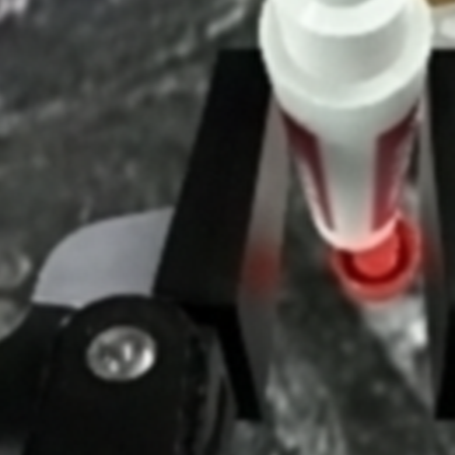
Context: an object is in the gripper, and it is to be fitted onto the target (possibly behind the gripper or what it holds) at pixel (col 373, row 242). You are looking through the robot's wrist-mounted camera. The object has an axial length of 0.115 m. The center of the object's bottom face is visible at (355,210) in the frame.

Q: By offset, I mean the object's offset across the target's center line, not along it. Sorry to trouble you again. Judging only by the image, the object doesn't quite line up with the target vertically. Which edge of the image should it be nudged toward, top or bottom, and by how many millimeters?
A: Bottom, 6.3 mm

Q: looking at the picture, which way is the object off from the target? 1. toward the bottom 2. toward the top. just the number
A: 2

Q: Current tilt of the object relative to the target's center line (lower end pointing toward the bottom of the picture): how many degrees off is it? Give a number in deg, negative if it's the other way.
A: -4
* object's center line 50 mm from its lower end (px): (352,144)
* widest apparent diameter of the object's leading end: 84 px
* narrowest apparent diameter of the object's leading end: 80 px

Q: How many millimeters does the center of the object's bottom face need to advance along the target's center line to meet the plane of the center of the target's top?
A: Hard to tell when looking along the axis: roughly 0 to 12 mm. A look from the side would settle it.
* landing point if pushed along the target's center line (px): (356,213)
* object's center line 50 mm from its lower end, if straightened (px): (340,120)
